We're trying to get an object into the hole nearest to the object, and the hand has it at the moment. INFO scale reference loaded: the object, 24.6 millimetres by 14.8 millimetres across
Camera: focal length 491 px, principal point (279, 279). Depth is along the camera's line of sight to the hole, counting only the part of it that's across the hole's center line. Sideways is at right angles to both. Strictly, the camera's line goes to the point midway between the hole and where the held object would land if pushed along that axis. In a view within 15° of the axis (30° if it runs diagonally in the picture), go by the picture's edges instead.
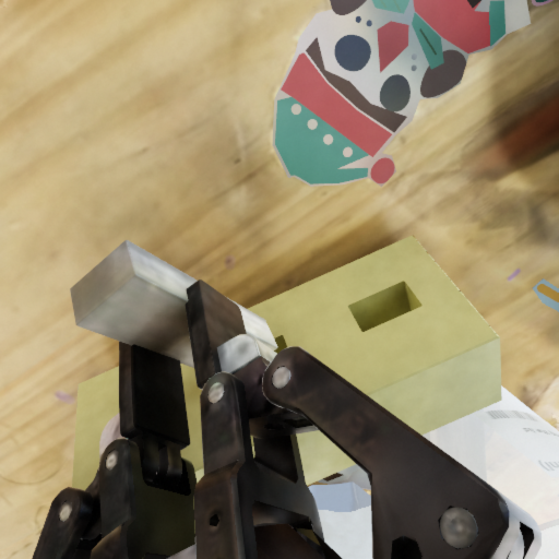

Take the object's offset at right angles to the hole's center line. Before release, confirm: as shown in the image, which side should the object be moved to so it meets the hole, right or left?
Right

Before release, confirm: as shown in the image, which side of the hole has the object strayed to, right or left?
Left

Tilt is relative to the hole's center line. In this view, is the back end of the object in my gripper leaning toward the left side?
Yes

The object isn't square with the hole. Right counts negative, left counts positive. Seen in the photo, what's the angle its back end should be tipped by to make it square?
-20°

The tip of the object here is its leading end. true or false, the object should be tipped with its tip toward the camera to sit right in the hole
true

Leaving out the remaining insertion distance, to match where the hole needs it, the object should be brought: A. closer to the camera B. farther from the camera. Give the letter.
A

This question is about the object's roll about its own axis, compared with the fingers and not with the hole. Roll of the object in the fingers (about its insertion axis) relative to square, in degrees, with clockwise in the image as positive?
-4°

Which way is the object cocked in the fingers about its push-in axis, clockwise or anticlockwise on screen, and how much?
anticlockwise, 4°

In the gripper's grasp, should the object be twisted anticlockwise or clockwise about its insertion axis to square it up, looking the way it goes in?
Clockwise
